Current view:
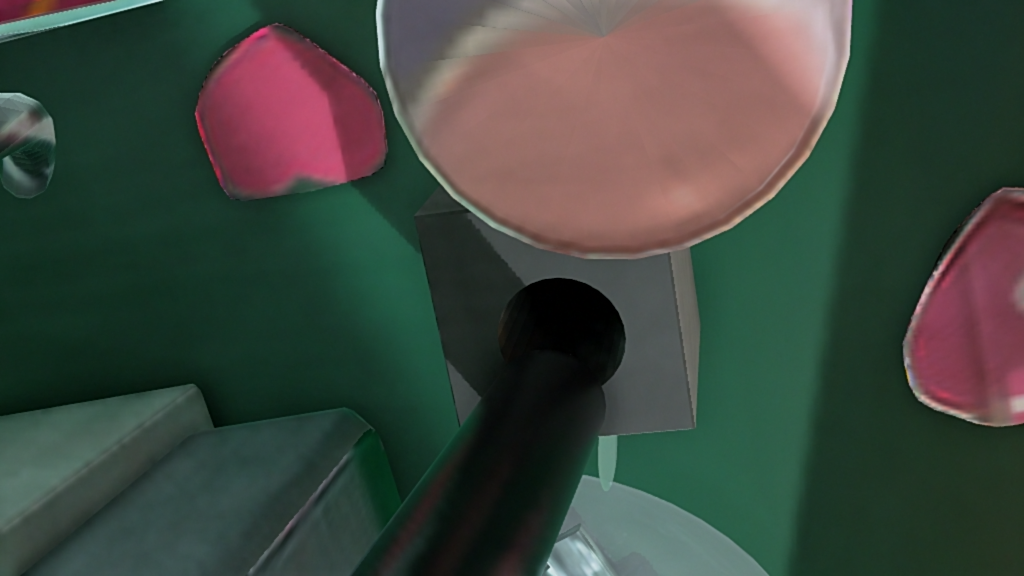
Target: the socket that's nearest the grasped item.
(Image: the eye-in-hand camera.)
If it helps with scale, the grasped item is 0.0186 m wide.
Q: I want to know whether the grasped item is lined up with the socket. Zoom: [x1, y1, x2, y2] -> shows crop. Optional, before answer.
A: [180, 26, 730, 576]
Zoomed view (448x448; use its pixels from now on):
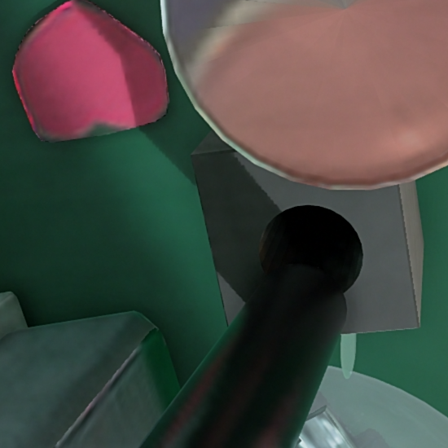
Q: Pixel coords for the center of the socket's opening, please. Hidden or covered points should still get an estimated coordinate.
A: (310, 254)
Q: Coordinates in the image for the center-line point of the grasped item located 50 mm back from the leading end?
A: (241, 412)
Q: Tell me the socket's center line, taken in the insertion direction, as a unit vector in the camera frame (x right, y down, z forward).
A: [0.17, -0.35, 0.92]
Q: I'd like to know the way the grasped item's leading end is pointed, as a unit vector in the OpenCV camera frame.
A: [0.21, -0.22, 0.95]
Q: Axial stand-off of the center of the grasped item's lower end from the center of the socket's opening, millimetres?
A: 2 mm
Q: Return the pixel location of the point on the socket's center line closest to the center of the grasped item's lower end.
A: (309, 257)
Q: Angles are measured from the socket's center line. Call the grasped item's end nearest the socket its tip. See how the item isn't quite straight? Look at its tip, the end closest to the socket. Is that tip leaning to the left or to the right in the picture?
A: Right
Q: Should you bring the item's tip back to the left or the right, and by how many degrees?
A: The left, 4°
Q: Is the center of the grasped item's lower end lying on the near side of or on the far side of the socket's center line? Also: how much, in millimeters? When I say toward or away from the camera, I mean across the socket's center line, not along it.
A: far side, 11 mm
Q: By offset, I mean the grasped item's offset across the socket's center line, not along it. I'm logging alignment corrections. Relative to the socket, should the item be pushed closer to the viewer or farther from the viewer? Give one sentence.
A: It should be pushed closer to the viewer.
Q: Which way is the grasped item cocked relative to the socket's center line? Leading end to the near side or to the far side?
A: far side
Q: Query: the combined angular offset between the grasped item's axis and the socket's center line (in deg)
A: 8°
